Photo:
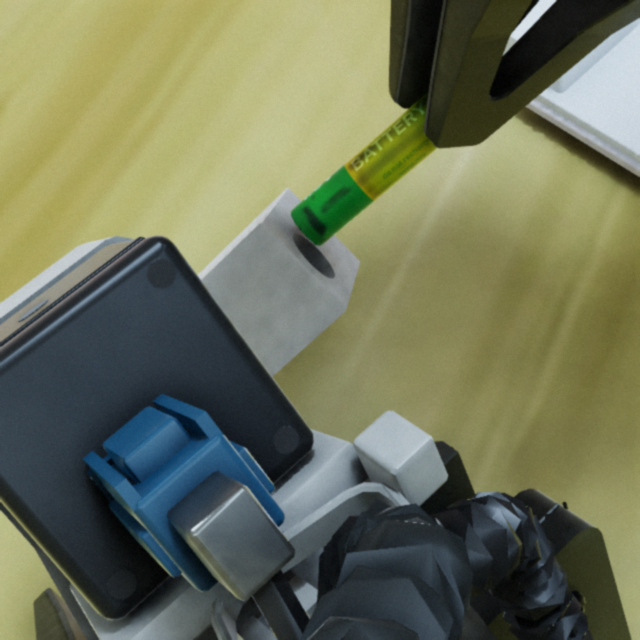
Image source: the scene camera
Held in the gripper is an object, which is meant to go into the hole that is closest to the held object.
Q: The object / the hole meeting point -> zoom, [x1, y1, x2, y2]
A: [200, 90, 430, 320]
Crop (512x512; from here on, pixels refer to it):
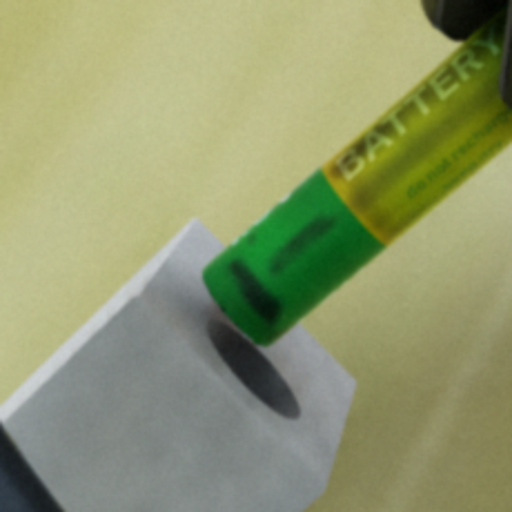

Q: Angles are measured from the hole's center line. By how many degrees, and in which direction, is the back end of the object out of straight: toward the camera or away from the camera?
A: 3.3°, away from the camera

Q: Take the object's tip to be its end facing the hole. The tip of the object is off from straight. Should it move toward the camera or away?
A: away

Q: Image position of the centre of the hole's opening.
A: x=253, y=369

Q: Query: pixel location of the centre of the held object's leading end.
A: x=233, y=310

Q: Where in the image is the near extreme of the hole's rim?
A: x=241, y=382

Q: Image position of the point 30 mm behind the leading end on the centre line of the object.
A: x=464, y=112

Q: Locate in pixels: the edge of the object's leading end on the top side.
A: x=199, y=270

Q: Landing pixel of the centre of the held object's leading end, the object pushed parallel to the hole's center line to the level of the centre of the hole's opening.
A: x=218, y=324

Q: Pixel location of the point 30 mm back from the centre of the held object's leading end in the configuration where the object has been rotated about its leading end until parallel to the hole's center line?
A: x=453, y=101
